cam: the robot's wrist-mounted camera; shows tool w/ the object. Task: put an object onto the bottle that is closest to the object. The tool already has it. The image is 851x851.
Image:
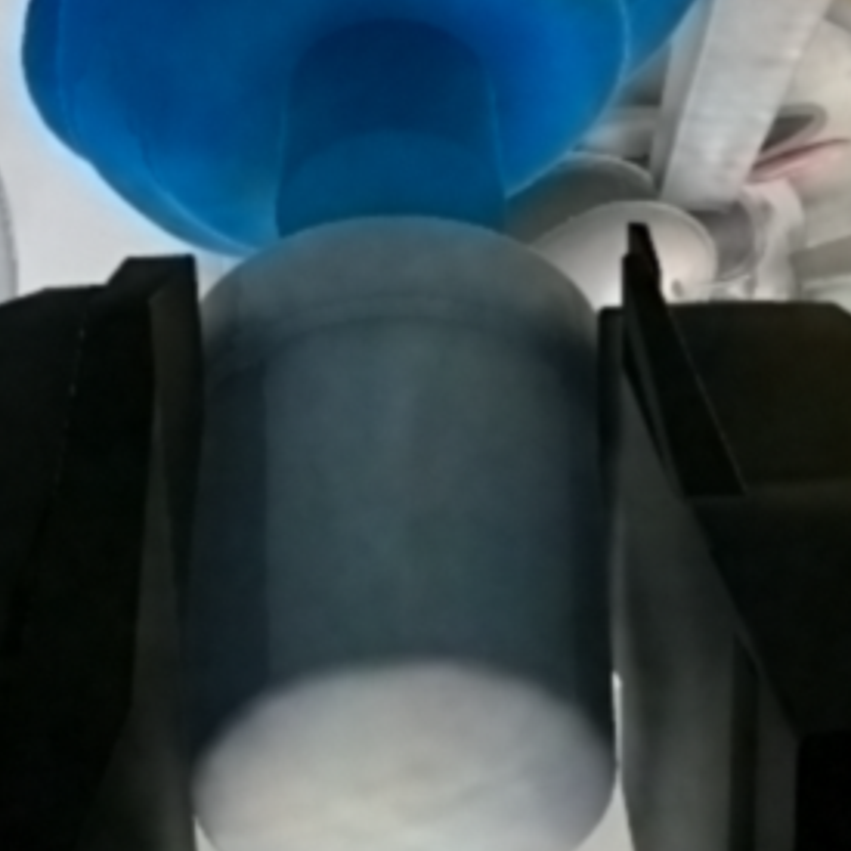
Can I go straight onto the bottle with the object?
Not yet. Shift the object 2.7 mm away from the viewer. Then push it straight on.
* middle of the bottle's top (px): (391, 220)
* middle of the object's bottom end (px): (392, 378)
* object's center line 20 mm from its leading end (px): (401, 712)
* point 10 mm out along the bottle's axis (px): (394, 333)
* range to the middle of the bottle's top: 10.9 cm
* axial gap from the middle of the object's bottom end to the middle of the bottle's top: 16.1 mm
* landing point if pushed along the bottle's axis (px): (387, 189)
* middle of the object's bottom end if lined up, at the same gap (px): (396, 412)
